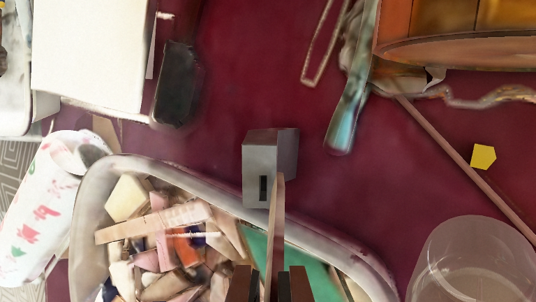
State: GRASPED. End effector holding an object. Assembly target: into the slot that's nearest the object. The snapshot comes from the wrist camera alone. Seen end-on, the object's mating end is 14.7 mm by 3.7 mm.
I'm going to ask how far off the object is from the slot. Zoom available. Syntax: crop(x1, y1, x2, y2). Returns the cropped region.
crop(230, 110, 340, 220)
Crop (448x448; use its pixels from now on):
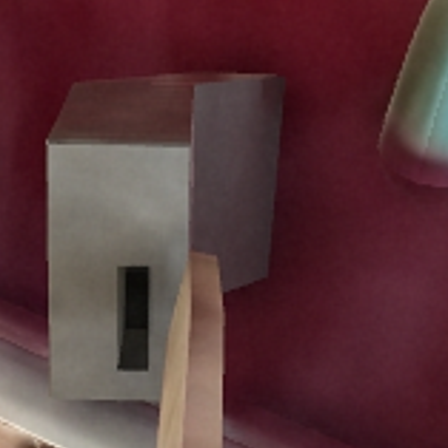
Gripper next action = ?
Roll the object 13 deg counterclockwise, as seen from its back end. Shift the object 7.5 mm left and 6.5 mm away from the camera. Then slide it straight in.
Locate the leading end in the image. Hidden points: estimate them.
[192, 296]
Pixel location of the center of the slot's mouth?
[133, 318]
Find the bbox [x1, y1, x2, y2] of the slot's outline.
[117, 265, 149, 370]
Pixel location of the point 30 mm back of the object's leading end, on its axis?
[188, 393]
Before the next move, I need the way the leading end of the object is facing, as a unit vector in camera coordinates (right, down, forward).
[0.04, -0.27, 0.96]
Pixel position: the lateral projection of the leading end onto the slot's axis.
[130, 336]
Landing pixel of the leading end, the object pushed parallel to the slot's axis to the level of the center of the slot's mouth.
[192, 279]
